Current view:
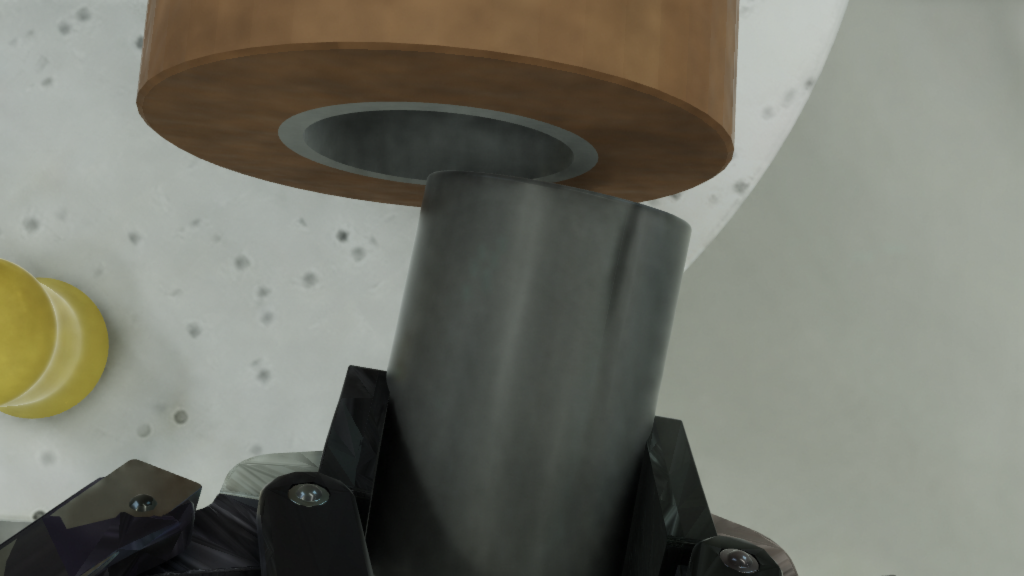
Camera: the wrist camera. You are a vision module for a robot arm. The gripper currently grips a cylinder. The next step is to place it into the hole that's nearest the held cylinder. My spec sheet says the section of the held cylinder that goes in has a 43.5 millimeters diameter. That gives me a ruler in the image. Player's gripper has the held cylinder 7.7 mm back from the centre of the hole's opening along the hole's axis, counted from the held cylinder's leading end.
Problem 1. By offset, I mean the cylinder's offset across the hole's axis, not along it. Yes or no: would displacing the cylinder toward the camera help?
No

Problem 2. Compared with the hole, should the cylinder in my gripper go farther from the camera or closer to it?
It should go farther from the camera.

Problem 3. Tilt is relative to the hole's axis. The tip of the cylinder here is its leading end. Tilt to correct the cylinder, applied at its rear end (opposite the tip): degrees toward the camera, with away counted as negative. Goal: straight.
6°

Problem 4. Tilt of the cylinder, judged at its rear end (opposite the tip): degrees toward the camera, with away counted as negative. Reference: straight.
-6°

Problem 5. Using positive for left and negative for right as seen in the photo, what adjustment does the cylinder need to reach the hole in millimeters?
+20.2 mm

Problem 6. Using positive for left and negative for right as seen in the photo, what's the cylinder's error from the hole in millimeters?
-20.2 mm

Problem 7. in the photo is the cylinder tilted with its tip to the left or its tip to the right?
right

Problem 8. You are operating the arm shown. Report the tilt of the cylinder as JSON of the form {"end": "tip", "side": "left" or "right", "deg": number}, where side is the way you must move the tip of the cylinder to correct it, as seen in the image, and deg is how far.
{"end": "tip", "side": "left", "deg": 8}

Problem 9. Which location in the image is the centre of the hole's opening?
(439, 150)

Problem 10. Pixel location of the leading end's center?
(559, 201)

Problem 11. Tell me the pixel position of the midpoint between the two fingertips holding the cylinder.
(506, 440)

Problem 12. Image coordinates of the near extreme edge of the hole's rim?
(433, 110)

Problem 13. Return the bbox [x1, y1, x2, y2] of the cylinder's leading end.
[428, 169, 692, 229]

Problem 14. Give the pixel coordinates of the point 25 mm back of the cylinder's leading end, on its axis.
(529, 352)

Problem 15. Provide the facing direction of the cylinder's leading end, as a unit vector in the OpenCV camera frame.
[0.20, -0.98, 0.03]

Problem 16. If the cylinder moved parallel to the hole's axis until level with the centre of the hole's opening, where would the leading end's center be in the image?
(562, 154)

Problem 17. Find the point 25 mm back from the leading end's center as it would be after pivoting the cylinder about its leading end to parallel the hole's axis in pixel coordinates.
(550, 354)

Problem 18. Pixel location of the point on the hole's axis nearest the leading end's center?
(436, 196)
